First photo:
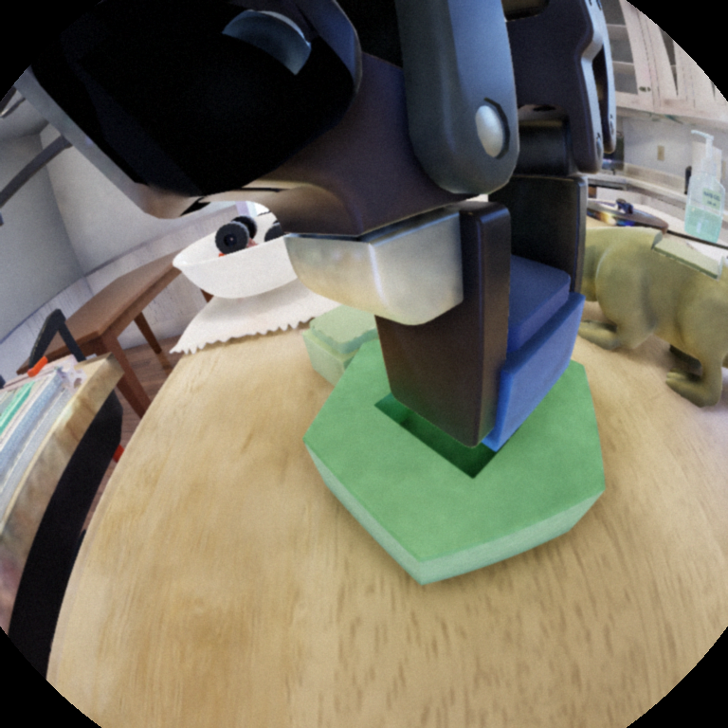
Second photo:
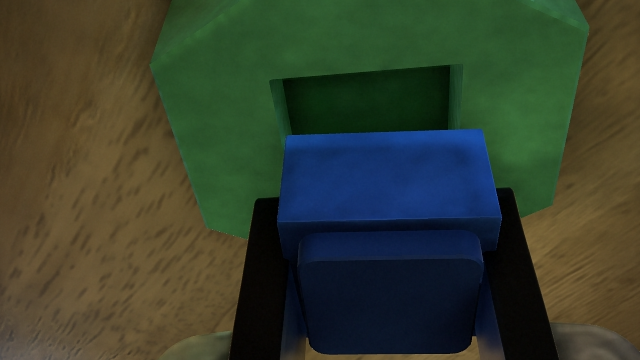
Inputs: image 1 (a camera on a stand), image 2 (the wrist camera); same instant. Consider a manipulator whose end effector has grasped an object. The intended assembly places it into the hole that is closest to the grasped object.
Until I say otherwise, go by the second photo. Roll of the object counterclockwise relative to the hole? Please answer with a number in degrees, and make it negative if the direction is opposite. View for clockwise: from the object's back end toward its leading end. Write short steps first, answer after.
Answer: Across its leading end, its midline runs from [295, 200] to [474, 195]
Matched to the hole, that would run from [295, 201] to [474, 193]
So it's rolled about 2° clockwise
So: -2

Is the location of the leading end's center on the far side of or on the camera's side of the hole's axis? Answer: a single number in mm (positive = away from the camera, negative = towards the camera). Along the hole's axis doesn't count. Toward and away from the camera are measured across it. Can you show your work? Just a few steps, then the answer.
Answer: The second photo: leading end at [383, 197], hole at [370, 143]
The first photo: leading end at [481, 370], hole at [462, 400]
Let g be the gap along the axis, d the offset away from the second photo's camera, and s the offset to the right in the second photo
s ≈ 1.7 mm
In the second photo it looks 9.9 mm out along the axis: 0.66 g + 0.75 d - 0.01 s = 9.9
In the first photo it looks 7.0 mm out along the axis: 0.7 g - 0.41 d + 0.58 s = 7.0
Solving: g = 10.8 mm, d = 3.7 mm
So: 3.7

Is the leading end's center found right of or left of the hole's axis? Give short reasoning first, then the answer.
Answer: Leading end at [383, 197], hole at [370, 143]
Gap along the axis ≈ 10.7 mm
Pushed straight in, it lands at [380, 157]
Its miss has a component of 9.1 px right
Scale that way ≈ 5.27 px/mm
Offset = 9.1 / 5.27 = 1.7 mm
So: right

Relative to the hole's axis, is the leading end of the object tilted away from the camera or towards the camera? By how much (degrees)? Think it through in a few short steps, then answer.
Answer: Leading end at [383, 197]
20 mm back along its center line: [387, 289]
If it were straight, that would be at [391, 288]
The difference has a component of 1.0 px away from the camera
At about 3.74 px/mm, that's 1.0 / 3.74 = 0.3 mm
Its back end leans asin(0.3 / 20) = 1° that way, so its leading end points towards the camera
So: 1 degree towards

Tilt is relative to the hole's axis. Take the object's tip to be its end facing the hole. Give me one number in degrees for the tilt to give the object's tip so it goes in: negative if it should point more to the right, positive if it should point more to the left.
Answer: +2°

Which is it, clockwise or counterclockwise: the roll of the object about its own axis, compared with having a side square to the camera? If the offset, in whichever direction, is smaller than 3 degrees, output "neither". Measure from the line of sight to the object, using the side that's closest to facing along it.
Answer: neither
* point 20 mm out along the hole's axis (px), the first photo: [465, 334]
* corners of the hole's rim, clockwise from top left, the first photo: [373, 404], [453, 347], [546, 393], [472, 479]
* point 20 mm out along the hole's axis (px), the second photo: [375, 223]
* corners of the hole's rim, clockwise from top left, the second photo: [268, 79], [463, 63], [456, 198], [294, 209]
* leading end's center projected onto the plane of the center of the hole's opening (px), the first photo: [478, 403]
